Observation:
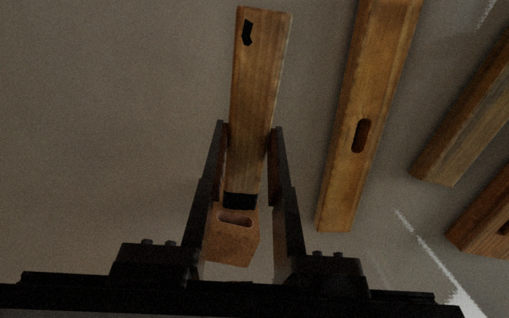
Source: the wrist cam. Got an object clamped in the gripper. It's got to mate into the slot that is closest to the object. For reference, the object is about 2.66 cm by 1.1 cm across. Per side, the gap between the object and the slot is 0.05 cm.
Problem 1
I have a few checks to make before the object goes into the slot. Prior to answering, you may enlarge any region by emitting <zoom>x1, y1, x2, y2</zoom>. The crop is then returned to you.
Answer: <zoom>170, 90, 350, 270</zoom>
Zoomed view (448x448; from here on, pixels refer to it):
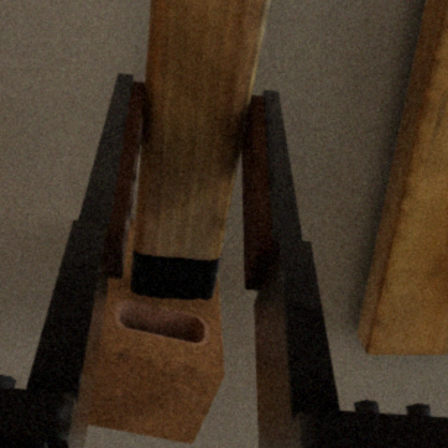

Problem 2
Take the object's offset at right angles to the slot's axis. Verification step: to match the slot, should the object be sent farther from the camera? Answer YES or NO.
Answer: NO

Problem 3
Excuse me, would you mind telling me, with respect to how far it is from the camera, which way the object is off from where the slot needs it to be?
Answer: Too far from the camera

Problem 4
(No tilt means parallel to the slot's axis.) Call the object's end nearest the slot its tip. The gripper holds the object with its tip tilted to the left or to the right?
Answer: The tip is tilted to the right.

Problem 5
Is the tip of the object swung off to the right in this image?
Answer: Yes.

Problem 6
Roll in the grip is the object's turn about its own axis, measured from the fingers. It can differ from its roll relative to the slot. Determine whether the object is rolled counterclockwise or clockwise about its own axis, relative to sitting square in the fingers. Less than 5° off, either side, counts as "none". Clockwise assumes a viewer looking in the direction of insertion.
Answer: none

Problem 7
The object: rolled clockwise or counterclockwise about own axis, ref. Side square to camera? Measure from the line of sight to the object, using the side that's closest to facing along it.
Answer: Counterclockwise

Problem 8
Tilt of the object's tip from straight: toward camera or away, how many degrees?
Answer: Away, 10°

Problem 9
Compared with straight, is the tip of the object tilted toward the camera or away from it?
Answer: The tip is tilted 10° away from the camera.

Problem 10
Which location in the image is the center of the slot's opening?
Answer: [163, 322]

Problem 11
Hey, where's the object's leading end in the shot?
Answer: [172, 288]

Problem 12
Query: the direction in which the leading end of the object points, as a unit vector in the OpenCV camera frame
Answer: [-0.13, 0.80, 0.59]

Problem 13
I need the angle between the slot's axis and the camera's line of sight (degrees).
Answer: 48°

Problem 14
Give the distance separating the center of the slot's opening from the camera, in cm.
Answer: 18.9 cm

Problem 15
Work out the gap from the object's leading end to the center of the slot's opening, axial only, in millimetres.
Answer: 8.9 mm

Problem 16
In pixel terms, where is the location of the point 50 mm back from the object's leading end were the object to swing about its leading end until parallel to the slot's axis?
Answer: [222, 154]
